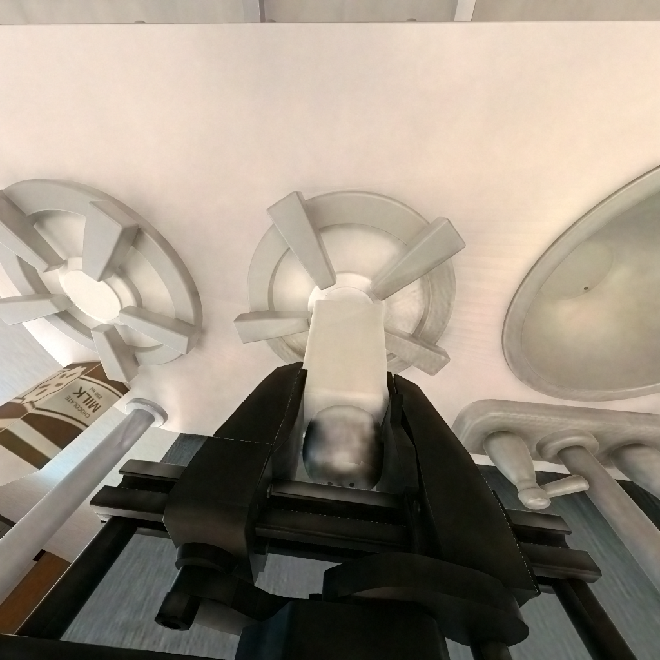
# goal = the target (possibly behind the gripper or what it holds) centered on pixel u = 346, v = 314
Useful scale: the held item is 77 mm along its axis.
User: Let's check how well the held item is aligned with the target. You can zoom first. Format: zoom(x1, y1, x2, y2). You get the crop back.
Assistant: zoom(180, 210, 480, 510)
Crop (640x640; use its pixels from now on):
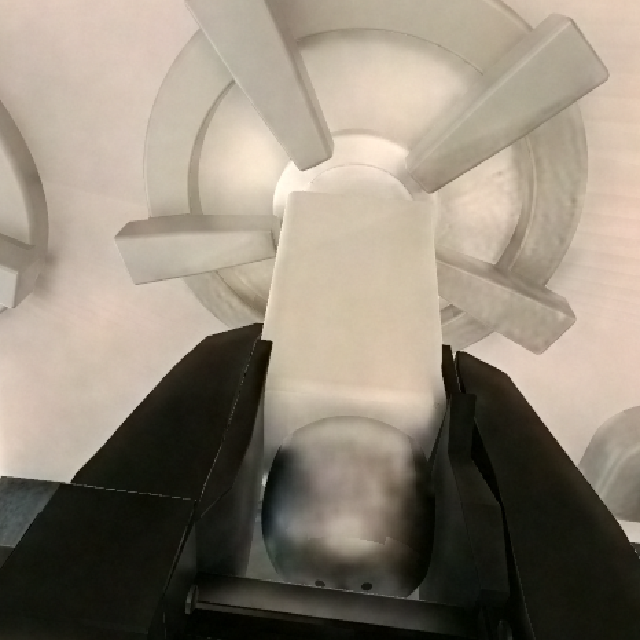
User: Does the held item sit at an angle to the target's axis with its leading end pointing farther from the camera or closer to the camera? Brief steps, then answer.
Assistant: If it were straight, the held item would be seen about 32° from end-on
It's seen about 35° from end-on
Its rear end leans 35 - 32 = 3° farther from the camera, so its leading end points closer to the camera
=> closer
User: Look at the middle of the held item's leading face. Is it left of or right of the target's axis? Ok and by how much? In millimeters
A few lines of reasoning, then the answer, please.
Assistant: Leading end at (353, 254), target at (354, 223)
Gap along the axis ≈ 18.2 mm
Pushed straight on, it lands at (355, 221)
Its miss has a component of 0.1 px right
Scale that way ≈ 3.42 px/mm
Offset = 0.1 / 3.42 = 0.0 mm
=> 0.0 mm
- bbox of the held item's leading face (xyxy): [286, 188, 432, 310]
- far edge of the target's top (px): (351, 274)
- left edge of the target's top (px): (293, 219)
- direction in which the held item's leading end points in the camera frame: [0.09, -0.58, 0.81]
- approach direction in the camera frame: [0.09, -0.53, 0.85]
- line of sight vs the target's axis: 28°
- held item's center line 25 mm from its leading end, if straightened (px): (349, 314)
